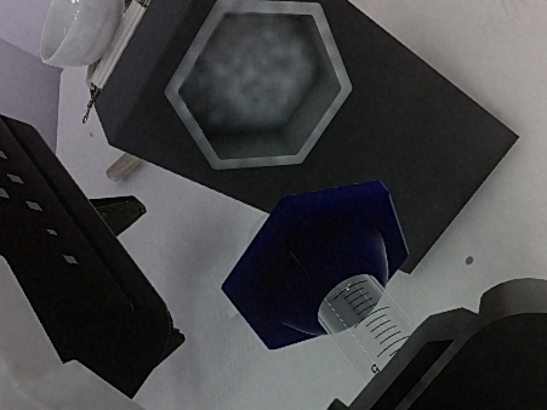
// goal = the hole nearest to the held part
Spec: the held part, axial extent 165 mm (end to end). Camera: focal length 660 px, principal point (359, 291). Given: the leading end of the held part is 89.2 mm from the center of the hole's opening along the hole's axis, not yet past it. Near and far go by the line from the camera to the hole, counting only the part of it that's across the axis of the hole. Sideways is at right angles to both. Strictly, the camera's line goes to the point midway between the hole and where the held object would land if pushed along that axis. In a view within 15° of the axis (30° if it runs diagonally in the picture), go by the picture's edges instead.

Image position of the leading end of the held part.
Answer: (317, 263)
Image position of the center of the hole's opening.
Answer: (264, 90)
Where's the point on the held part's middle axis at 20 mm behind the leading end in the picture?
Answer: (354, 309)
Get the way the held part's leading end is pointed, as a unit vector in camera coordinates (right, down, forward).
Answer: [-0.53, -0.63, 0.57]
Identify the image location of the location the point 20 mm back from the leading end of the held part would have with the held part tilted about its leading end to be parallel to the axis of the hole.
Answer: (347, 307)
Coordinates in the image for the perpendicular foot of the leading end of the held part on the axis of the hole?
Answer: (369, 217)
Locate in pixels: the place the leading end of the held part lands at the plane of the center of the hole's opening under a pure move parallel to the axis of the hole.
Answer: (225, 126)
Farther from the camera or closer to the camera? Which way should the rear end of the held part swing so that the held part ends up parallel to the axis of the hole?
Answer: closer
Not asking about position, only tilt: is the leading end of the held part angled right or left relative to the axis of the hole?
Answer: left
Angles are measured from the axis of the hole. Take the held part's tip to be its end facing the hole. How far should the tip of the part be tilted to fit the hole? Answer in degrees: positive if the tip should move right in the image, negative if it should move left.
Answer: +3°
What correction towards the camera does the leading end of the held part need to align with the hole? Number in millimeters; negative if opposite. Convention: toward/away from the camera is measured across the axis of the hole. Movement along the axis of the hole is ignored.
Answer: 2
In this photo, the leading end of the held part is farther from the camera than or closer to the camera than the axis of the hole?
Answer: farther
